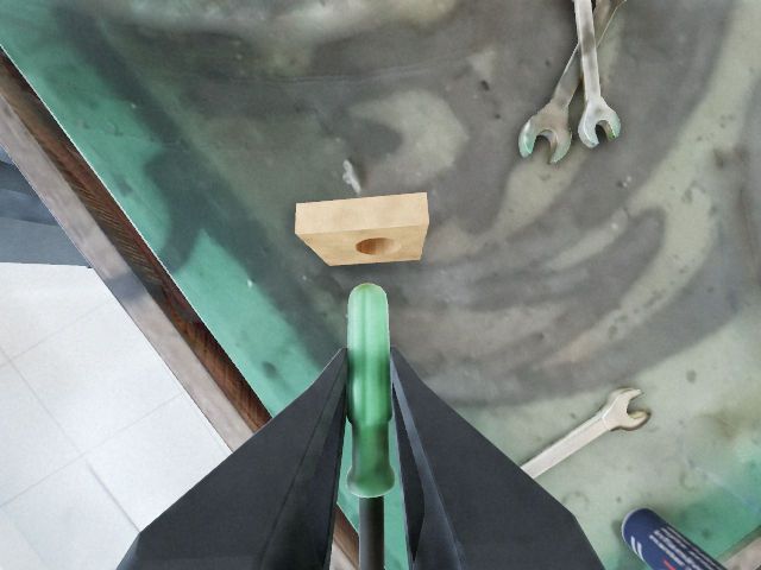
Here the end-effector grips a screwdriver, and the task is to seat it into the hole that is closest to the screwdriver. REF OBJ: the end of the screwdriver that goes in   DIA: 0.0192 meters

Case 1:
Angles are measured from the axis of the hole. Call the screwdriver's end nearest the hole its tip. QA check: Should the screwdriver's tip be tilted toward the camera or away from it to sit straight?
The tip should be tilted 7° toward the camera.
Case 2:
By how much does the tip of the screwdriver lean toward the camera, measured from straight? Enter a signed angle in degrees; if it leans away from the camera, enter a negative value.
-7°
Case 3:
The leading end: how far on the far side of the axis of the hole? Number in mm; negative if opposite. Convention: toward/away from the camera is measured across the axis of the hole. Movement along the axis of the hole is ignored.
2
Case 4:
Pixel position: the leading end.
[367, 285]
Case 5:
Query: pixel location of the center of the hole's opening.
[378, 247]
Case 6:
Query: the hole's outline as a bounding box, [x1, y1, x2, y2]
[354, 237, 400, 255]
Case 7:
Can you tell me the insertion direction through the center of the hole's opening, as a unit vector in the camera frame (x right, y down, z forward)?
[-0.04, -0.98, 0.21]
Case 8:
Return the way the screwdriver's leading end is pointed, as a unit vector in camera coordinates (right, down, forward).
[-0.03, -0.94, 0.34]
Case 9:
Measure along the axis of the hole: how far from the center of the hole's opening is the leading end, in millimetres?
20 mm
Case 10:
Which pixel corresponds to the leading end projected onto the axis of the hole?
[379, 284]
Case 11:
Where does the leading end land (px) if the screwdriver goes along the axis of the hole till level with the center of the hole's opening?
[366, 249]
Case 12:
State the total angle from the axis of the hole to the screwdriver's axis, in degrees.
7°
